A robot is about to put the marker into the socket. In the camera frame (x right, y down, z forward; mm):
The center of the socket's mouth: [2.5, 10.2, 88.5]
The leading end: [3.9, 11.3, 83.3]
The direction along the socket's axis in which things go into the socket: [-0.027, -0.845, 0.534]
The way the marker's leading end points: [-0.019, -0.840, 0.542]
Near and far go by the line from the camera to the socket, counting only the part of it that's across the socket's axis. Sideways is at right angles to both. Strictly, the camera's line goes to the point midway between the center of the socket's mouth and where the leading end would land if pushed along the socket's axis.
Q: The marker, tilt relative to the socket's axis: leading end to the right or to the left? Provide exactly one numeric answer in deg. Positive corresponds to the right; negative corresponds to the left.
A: 0.4
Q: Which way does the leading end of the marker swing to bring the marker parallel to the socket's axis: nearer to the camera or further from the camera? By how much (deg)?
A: nearer, 0.5°
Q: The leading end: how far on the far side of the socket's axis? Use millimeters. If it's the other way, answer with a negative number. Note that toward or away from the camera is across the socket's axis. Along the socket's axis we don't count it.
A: -3.7
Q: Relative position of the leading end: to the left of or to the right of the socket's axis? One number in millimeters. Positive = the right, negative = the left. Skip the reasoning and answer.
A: 1.5
